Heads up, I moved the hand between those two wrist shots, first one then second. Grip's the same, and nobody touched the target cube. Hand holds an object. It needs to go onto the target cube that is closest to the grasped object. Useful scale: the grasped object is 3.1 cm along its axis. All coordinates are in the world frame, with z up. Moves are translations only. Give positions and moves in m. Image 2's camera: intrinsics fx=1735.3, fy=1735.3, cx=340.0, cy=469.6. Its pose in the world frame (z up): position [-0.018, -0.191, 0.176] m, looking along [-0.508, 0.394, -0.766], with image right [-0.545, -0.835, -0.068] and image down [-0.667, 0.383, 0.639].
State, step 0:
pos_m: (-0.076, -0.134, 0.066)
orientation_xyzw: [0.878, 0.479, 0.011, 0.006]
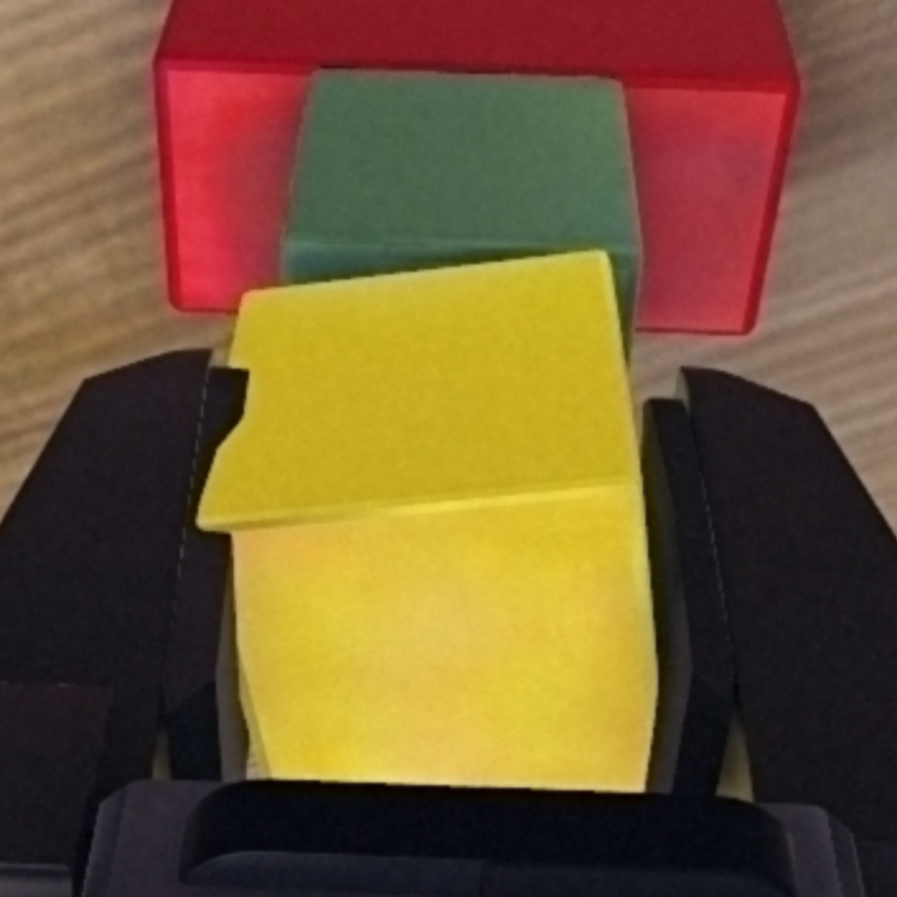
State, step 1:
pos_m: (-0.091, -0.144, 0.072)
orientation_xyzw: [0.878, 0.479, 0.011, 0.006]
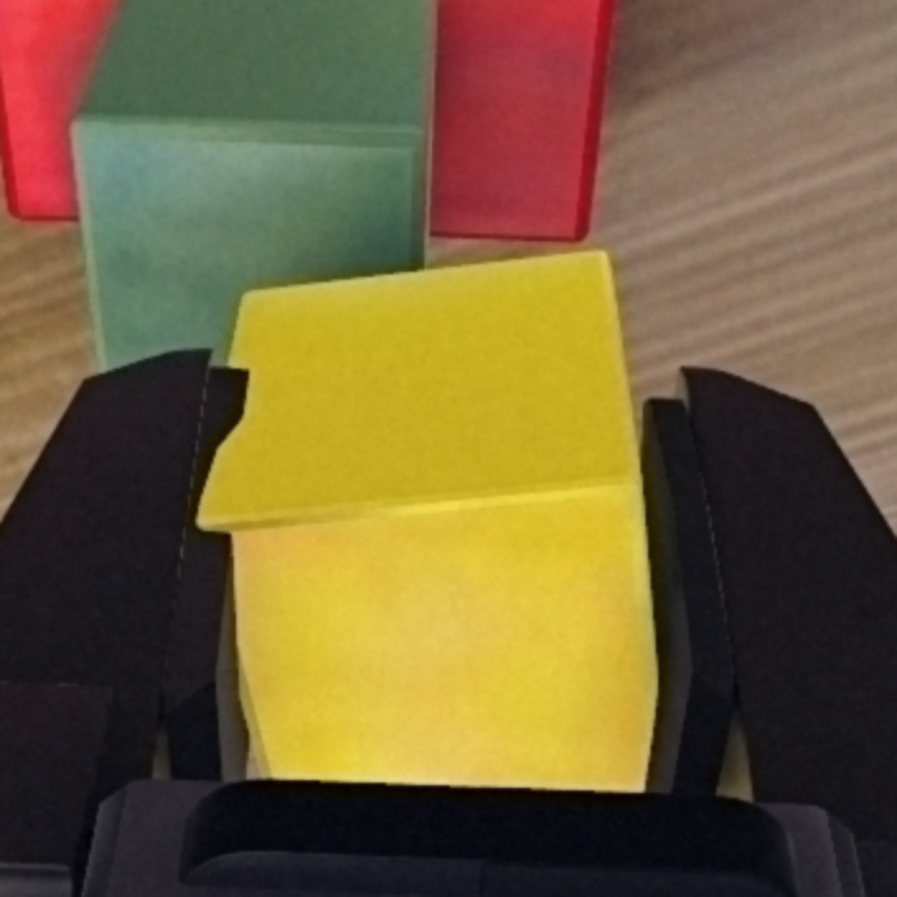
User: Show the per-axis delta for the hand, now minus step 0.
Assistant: (-0.015, -0.010, 0.006)
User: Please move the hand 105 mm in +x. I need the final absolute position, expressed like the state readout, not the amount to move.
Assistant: (0.014, -0.144, 0.072)
